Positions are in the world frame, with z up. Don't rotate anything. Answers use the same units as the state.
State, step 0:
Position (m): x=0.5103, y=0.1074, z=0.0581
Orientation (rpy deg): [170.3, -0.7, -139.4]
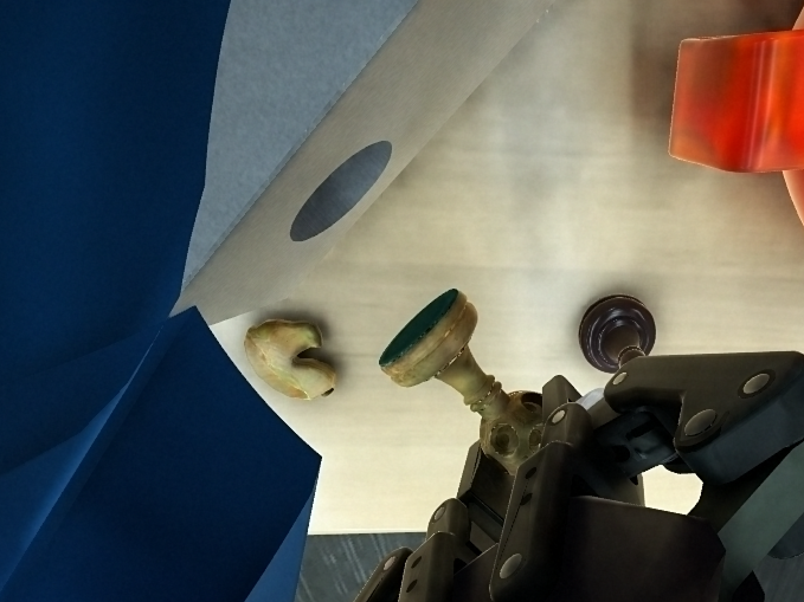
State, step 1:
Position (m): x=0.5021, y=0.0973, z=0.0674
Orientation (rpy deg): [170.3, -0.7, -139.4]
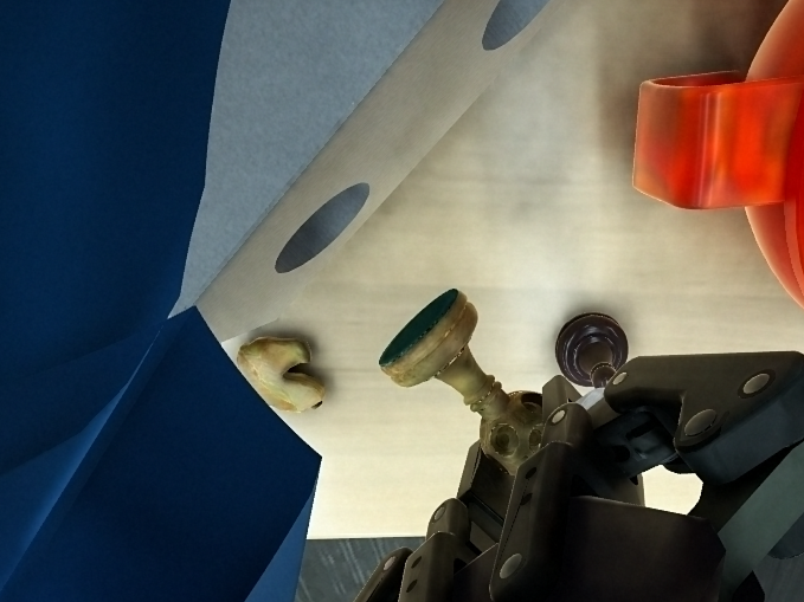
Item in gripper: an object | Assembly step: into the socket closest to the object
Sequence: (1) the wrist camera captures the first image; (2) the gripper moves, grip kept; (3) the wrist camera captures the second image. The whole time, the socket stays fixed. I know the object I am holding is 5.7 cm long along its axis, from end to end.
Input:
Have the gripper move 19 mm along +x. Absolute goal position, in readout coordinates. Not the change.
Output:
x=0.5211, y=0.0973, z=0.0674
